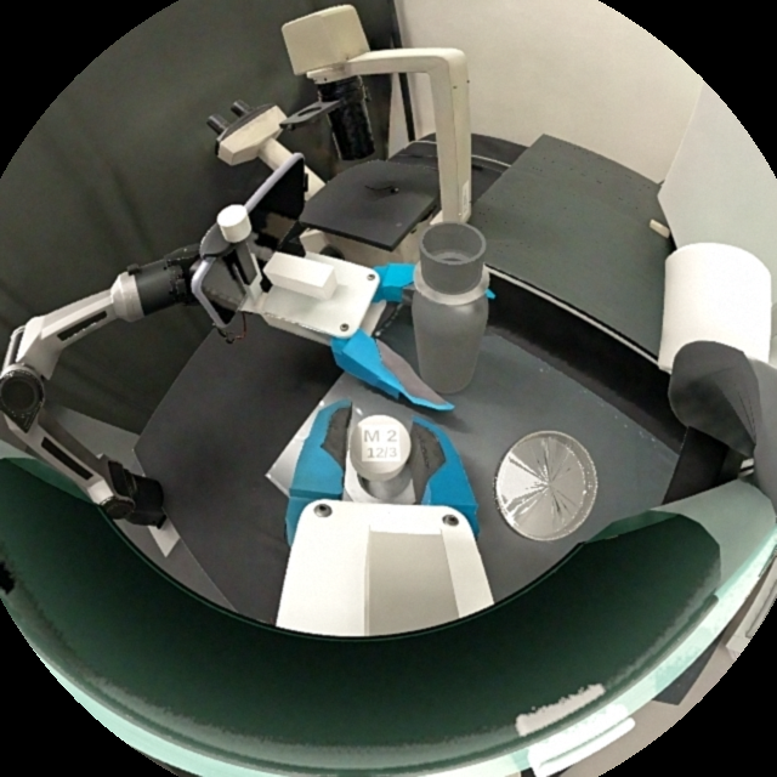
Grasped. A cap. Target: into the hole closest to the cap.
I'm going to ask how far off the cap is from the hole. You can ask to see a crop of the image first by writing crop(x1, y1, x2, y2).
crop(320, 380, 470, 530)
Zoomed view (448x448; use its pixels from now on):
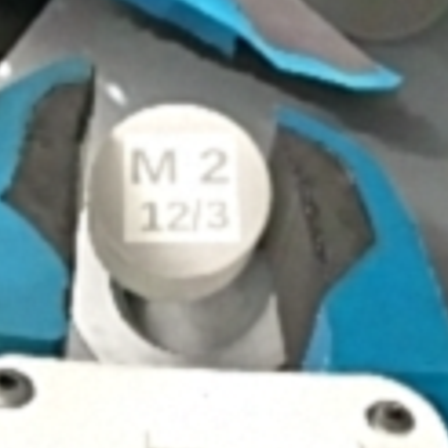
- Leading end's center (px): [172, 218]
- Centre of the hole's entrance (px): [190, 271]
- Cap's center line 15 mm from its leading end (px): [176, 202]
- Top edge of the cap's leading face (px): [173, 138]
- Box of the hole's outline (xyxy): [108, 190, 275, 354]
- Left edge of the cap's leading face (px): [86, 214]
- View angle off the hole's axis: 11°
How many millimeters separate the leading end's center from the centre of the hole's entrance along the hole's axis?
Hard to tell when looking along the axis: probably 0 to 24 mm. A look from the side would settle it.
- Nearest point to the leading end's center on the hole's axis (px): [177, 263]
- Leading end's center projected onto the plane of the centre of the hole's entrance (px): [185, 229]
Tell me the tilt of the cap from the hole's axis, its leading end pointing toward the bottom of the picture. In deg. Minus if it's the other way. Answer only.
5
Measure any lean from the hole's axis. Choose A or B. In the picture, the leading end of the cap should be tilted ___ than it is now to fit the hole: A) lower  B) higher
B
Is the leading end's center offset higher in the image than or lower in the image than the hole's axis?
Higher
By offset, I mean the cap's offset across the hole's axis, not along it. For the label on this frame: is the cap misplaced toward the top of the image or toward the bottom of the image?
Top
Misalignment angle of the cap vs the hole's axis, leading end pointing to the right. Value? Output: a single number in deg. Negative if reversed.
-14
